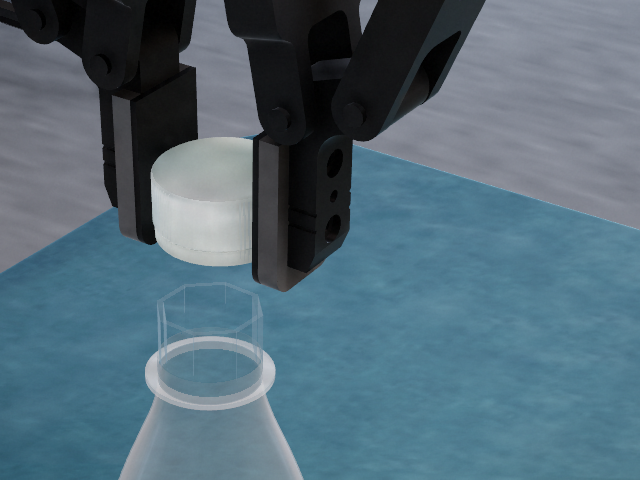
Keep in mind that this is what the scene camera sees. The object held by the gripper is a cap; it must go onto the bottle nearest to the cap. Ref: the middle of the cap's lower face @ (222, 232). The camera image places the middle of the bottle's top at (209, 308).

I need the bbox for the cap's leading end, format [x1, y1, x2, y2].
[155, 199, 290, 266]
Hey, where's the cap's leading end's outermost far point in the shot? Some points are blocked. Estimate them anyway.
(222, 199)
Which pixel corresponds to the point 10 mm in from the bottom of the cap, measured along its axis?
(221, 193)
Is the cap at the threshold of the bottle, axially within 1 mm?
no
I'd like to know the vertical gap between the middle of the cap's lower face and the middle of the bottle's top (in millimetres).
24.0
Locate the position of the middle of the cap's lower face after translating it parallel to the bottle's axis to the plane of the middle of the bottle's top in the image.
(223, 323)
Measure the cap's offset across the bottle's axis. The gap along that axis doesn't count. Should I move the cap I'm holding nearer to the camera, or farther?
I should move it farther.
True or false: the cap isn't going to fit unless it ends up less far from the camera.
False
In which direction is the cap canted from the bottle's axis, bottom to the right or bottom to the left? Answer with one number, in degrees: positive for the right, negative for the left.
1
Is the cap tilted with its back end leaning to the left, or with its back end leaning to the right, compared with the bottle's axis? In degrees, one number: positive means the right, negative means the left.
-1
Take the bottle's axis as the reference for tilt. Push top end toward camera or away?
away
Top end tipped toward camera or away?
toward
